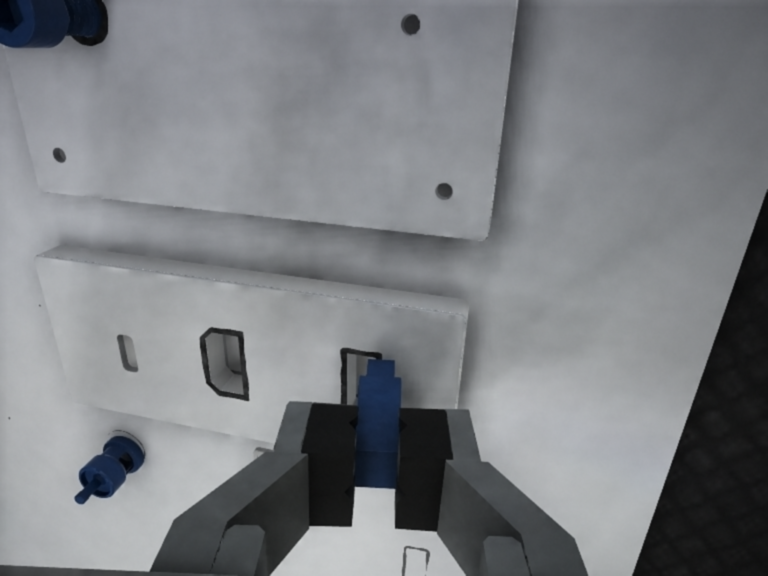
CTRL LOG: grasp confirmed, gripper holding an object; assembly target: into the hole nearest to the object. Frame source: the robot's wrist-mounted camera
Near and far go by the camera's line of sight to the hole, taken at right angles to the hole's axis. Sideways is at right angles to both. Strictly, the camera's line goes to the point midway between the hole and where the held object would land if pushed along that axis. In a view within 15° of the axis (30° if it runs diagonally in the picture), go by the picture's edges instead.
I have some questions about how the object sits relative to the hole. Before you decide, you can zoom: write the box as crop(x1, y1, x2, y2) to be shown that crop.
crop(300, 300, 500, 500)
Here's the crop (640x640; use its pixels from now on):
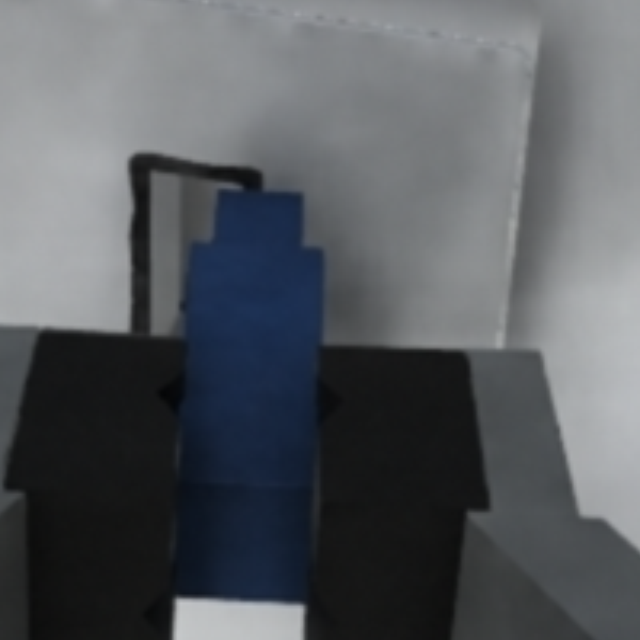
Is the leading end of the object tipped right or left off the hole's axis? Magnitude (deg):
left, 12°
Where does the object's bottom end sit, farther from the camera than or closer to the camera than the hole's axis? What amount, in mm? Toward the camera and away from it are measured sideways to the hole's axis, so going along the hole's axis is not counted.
closer, 3.4 mm
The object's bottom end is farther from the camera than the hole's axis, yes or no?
no
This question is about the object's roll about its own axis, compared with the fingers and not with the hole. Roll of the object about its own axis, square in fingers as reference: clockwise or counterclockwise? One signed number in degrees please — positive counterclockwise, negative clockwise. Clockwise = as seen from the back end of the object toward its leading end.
0
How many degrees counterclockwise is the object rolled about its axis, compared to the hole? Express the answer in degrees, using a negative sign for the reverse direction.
0
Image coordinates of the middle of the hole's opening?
(194, 284)
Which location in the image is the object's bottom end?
(255, 292)
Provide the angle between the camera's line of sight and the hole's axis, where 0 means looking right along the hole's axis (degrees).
39°
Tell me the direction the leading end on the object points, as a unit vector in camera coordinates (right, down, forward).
[0.02, -0.43, 0.90]
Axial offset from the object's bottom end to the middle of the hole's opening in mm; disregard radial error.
2.2 mm
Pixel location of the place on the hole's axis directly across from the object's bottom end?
(187, 300)
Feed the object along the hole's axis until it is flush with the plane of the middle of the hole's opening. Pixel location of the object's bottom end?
(262, 275)
